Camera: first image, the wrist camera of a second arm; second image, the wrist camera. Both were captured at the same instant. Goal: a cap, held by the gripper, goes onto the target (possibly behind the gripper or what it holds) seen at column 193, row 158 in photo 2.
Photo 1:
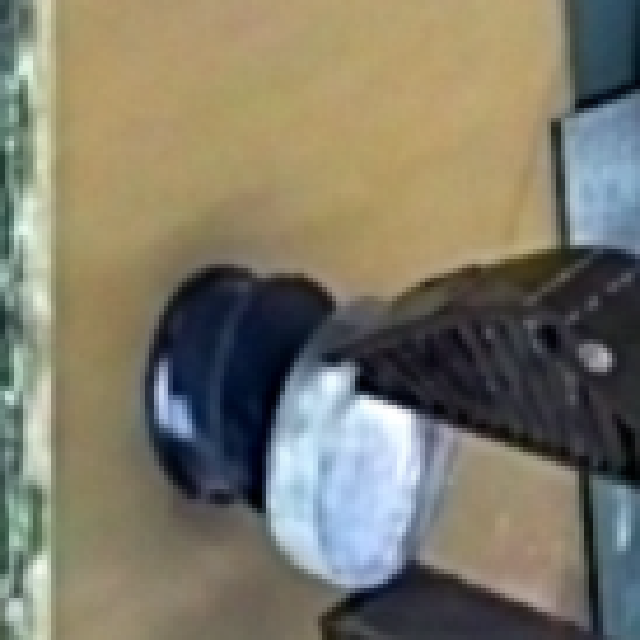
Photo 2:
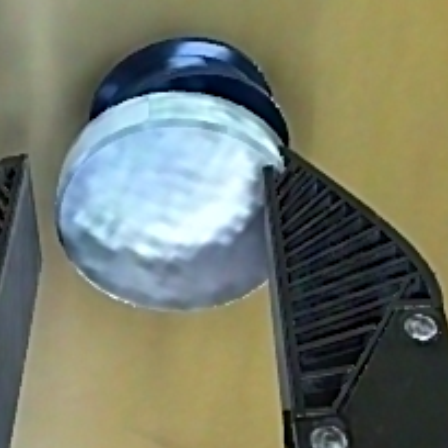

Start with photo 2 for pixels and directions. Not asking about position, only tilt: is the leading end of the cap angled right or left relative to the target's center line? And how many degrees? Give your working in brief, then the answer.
Leading end at (177, 190)
10 mm back along its center line: (177, 225)
If it were straight, that would be at (186, 225)
The difference has a component of 8.6 px left
At about 5.35 px/mm, that's 8.6 / 5.35 = 1.6 mm
Its back end leans asin(1.6 / 10) = 9° that way, so its leading end points right
Answer: Right, 9°
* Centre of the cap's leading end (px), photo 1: (343, 433)
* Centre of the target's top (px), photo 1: (289, 395)
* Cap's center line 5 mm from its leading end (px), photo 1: (370, 443)
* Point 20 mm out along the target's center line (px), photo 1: (399, 415)
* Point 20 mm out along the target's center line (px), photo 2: (213, 224)
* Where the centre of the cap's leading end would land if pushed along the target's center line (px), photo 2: (169, 161)
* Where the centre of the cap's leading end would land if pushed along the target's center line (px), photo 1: (293, 424)
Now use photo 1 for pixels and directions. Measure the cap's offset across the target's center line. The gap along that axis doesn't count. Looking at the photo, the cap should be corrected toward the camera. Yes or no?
Yes
